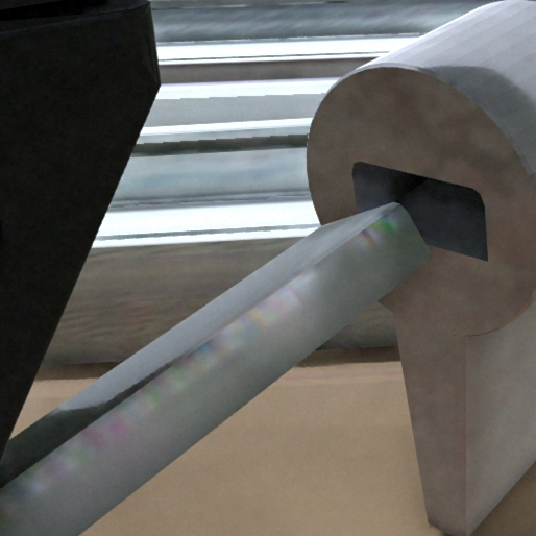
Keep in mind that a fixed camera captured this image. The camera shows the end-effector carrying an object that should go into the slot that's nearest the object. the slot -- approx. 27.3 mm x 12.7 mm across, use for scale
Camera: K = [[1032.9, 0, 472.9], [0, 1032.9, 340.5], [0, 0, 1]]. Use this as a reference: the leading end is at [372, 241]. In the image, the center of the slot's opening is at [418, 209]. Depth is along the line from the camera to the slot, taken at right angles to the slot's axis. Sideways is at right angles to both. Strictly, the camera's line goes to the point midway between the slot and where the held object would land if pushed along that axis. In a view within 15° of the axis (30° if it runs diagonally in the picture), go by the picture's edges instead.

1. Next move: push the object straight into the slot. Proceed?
Not yet. Swing the object's back end 6.9° towards the camera, pivoting on its leading end. Twist it 28.5° clockwise, as seen from its back end. Then push it straight in.
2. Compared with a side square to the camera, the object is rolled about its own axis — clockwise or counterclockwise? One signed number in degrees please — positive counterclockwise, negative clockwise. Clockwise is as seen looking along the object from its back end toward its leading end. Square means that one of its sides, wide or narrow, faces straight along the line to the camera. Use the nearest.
-11.5
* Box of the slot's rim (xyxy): [350, 158, 488, 261]
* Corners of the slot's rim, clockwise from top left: [350, 158], [485, 191], [488, 261], [358, 225]
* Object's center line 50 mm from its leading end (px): [121, 424]
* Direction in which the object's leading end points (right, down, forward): [0.60, -0.54, 0.59]
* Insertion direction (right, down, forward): [0.54, -0.49, 0.68]
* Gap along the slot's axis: 12.2 mm
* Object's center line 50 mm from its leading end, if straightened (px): [132, 407]
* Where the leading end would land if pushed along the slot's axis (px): [416, 210]
